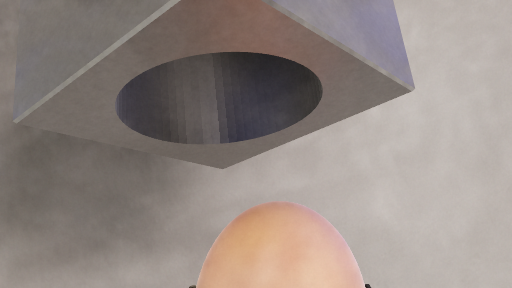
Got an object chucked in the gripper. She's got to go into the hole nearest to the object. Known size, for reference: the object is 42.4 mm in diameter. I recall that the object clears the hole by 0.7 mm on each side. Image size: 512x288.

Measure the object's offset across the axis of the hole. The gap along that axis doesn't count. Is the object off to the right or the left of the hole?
It's off to the right.
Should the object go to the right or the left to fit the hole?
It should go to the left.
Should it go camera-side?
Yes.
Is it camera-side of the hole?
No.
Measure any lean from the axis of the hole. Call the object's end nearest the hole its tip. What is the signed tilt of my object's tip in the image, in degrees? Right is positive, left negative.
7°
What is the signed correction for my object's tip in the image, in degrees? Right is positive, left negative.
-7°
